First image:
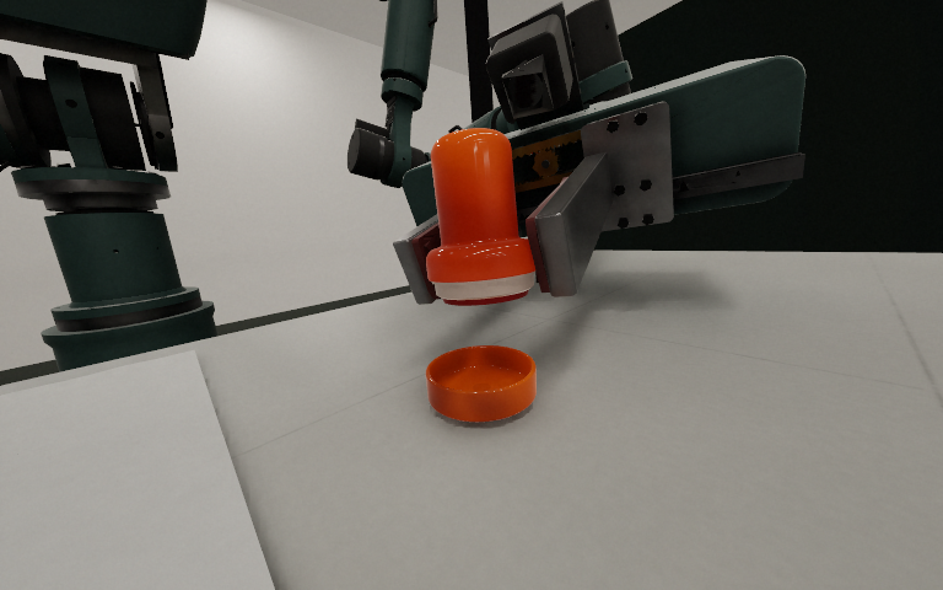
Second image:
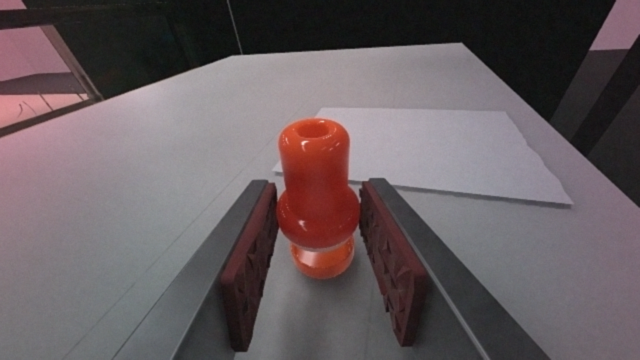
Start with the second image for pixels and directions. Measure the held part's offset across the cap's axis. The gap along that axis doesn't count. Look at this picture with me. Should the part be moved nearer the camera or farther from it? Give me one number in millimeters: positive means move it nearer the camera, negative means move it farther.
-5.7 mm

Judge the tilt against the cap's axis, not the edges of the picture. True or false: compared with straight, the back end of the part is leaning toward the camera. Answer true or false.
true

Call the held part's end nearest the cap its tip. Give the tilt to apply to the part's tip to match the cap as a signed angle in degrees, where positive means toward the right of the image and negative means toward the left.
+3°

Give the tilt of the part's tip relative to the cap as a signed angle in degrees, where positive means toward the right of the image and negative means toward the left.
-3°

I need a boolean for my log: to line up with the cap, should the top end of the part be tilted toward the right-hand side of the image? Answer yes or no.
no
